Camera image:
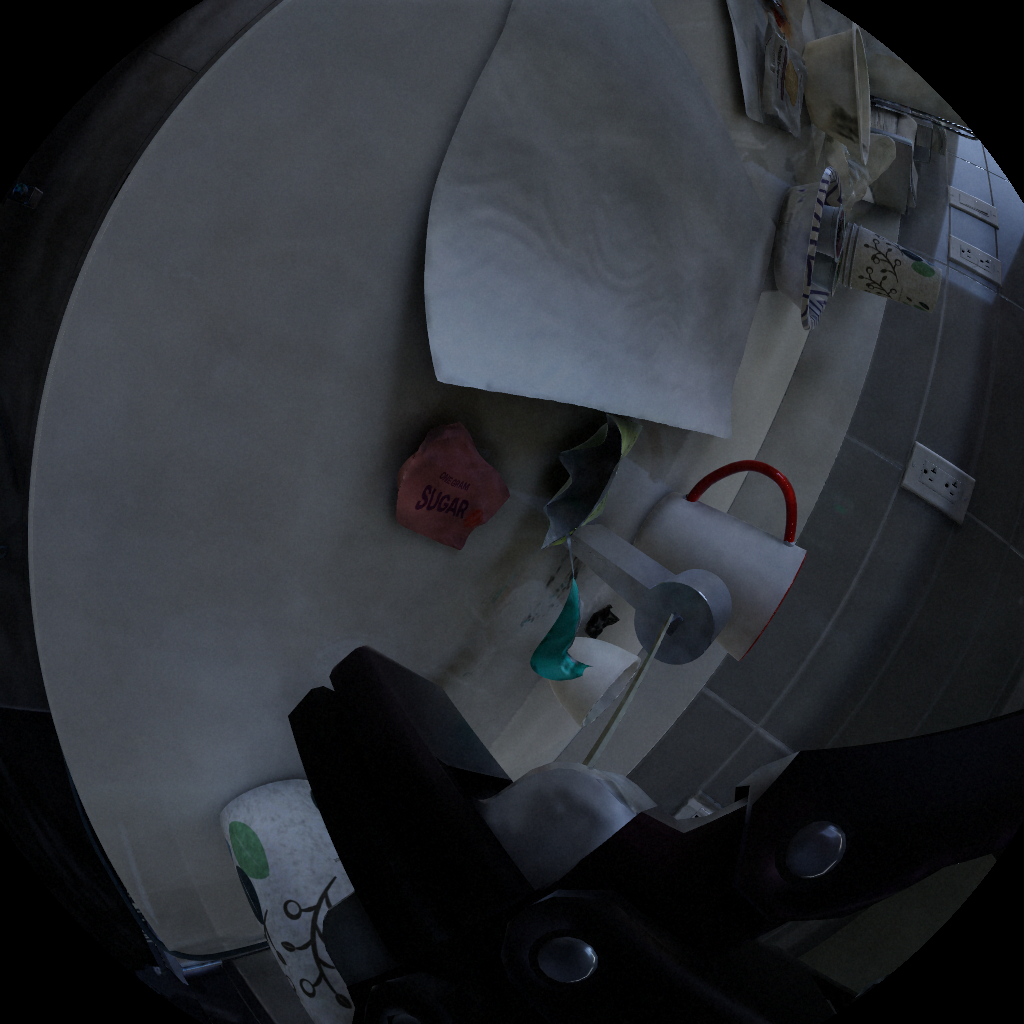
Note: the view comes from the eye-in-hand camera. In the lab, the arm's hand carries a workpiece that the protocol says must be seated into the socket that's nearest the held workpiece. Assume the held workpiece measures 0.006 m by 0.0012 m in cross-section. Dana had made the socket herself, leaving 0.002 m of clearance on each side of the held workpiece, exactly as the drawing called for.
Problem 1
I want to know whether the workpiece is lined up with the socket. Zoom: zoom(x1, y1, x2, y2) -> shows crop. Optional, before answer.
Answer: zoom(610, 590, 710, 690)
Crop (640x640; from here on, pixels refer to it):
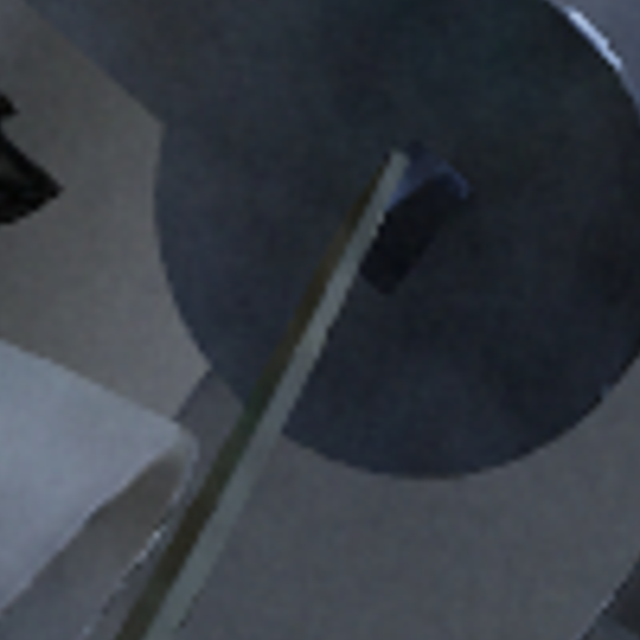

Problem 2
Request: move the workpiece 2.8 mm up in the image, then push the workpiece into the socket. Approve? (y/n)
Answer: No. That move goes the wrong way. Swing the workpiece's rear end 12 deg left, pivoting on its leading end. Move the workpiece 2.8 mm down in the image. Then slide it straight in.

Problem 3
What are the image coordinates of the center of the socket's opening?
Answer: [401, 219]

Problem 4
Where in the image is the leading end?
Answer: [379, 182]

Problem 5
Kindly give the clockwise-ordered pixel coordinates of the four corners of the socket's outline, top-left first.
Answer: [413, 137], [473, 185], [388, 299], [330, 251]

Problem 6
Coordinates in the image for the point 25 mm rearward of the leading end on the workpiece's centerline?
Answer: [320, 302]

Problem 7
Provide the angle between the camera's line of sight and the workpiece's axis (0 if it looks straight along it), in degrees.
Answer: 17

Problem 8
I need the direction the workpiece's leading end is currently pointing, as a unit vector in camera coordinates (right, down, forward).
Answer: [0.48, -0.03, 0.87]

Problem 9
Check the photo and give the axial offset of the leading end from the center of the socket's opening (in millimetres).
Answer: 1.6

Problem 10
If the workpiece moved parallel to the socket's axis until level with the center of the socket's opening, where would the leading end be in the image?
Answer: [387, 176]
